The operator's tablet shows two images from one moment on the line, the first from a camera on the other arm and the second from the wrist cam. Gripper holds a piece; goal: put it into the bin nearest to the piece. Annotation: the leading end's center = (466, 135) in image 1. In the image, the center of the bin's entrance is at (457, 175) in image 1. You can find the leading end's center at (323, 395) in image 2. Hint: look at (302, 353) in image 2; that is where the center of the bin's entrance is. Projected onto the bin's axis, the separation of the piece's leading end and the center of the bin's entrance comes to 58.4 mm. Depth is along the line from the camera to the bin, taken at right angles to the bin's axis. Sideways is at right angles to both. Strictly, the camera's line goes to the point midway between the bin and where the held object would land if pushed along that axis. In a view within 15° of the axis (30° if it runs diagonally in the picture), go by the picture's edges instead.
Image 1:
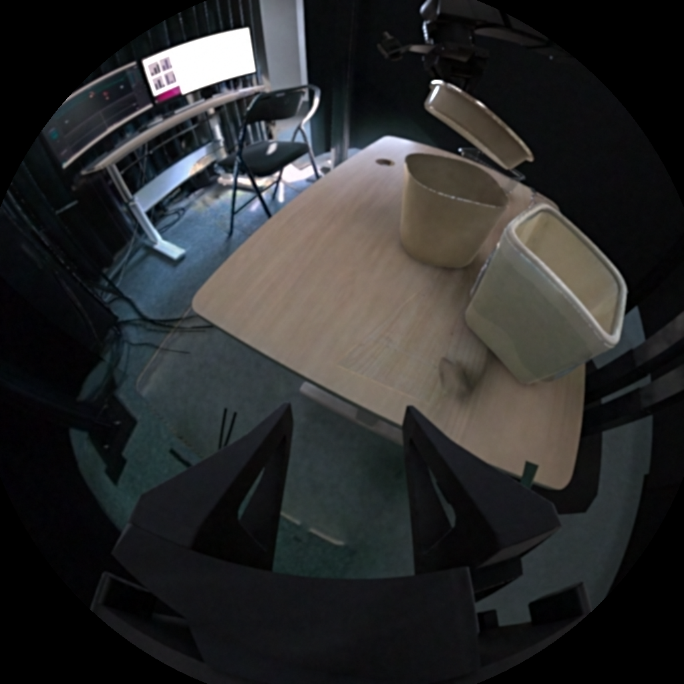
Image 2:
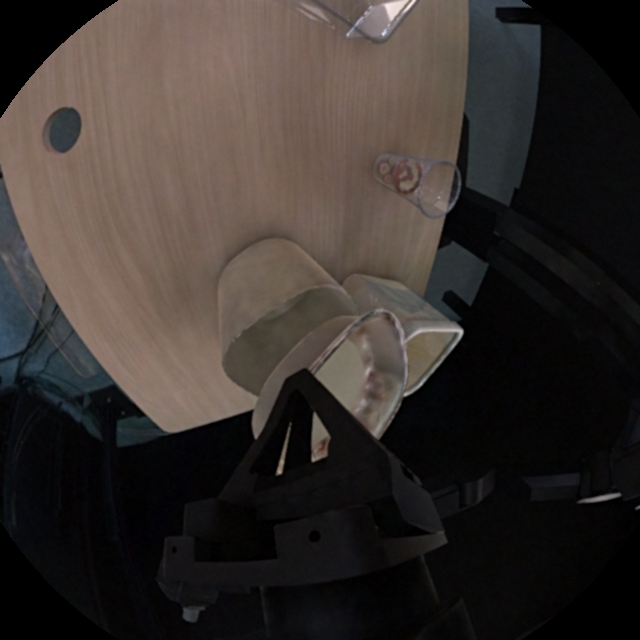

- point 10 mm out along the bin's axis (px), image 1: (459, 169)
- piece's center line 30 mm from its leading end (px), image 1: (479, 120)
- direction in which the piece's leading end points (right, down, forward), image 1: [-0.43, 0.47, 0.77]
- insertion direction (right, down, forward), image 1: [0.00, 0.44, 0.90]
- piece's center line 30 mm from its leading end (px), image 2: (350, 412)
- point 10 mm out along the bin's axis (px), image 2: (306, 361)
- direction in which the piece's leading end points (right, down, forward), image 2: [-0.69, -0.26, 0.68]
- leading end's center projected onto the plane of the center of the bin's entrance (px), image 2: (297, 347)
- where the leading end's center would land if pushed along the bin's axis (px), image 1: (456, 171)

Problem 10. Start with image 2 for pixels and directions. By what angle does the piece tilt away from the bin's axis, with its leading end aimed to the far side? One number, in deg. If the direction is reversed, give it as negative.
11

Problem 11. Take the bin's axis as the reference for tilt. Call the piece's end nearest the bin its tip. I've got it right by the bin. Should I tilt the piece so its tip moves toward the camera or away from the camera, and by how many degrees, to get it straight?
Tip toward the camera, 11°

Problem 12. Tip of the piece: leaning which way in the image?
Left

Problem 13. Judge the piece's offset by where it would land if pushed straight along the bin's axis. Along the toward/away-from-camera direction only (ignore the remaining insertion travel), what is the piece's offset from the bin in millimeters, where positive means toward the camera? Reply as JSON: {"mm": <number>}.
{"mm": 12.7}

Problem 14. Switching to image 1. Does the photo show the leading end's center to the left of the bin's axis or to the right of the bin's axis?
left

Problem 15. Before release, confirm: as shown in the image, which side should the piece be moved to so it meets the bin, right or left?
Right
